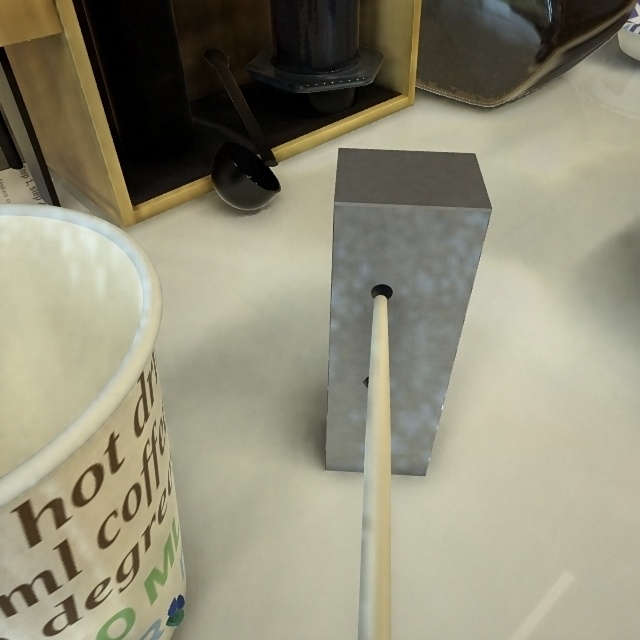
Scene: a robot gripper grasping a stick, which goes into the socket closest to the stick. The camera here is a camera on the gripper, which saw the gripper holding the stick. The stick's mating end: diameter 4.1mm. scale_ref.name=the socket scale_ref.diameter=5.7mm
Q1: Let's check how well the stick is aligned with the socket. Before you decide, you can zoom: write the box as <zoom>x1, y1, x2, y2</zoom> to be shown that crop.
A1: <zoom>330, 250, 430, 350</zoom>
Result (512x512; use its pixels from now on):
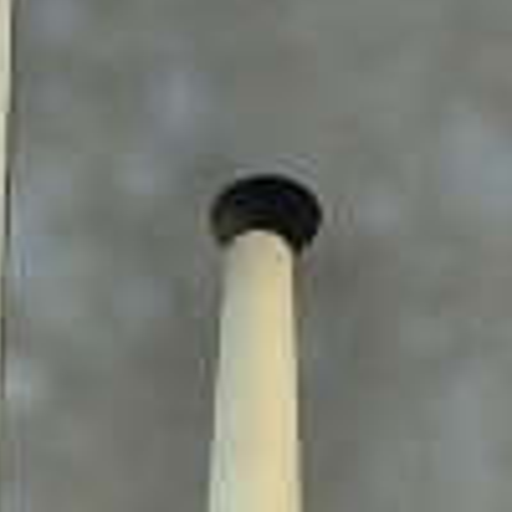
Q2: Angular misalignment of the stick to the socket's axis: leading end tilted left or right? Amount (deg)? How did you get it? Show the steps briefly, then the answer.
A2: Leading end at (258, 251)
10 mm back along its center line: (256, 381)
If it were straight, that would be at (262, 383)
The difference has a component of 5.6 px left
At about 20.6 px/mm, that's 5.6 / 20.6 = 0.3 mm
Its rear end leans asin(0.3 / 10) = 2° that way, so its leading end points right
Final answer: 2 deg right
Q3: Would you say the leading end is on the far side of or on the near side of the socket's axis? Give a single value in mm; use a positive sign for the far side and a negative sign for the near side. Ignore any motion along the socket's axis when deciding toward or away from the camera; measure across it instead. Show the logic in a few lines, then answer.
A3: Leading end at (258, 251), socket at (265, 218)
Gap along the axis ≈ 0.2 mm
Pushed straight in, it lands at (258, 249)
Its miss has a component of 30.5 px to the far side
Scale that way ≈ 15.03 px/mm
Offset = 30.5 / 15.03 = 2.0 mm
Final answer: 2.0
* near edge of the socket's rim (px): (264, 174)
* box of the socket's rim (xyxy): [208, 174, 321, 261]
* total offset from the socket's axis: 2.1 mm
